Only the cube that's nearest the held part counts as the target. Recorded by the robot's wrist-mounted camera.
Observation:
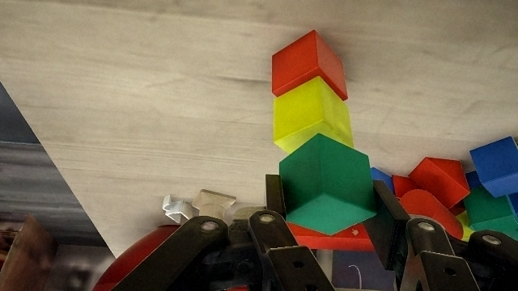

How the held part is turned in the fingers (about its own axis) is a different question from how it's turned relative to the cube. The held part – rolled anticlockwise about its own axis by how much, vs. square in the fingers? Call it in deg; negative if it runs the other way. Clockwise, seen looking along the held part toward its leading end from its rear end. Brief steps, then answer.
Across its leading end, its midline runs from [297, 147] to [346, 168]
Square in the fingers, that would run from [290, 157] to [354, 160]
So it's rolled about 31° clockwise
So: -31

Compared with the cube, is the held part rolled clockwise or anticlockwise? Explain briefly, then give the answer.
Across its leading end, its midline runs from [297, 147] to [346, 168]
Matched to the cube, that would run from [304, 143] to [338, 172]
So it's rolled about 17° anticlockwise
So: anticlockwise

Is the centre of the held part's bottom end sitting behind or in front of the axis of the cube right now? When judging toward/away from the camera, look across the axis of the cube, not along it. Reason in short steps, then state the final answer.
Leading end at [322, 158], cube at [314, 146]
Gap along the axis ≈ 11.5 mm
Pushed straight on, it lands at [320, 138]
Its miss has a component of 7.5 px toward the viewer
Scale that way ≈ 1.2 px/mm
Offset = 7.5 / 1.2 = 6.2 mm
So: in front
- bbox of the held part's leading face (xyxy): [278, 131, 369, 181]
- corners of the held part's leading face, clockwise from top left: [278, 162], [318, 131], [369, 154], [325, 181]
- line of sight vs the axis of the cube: 55 degrees
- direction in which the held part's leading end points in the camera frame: [0.03, -0.81, 0.59]
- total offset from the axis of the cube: 7.2 mm
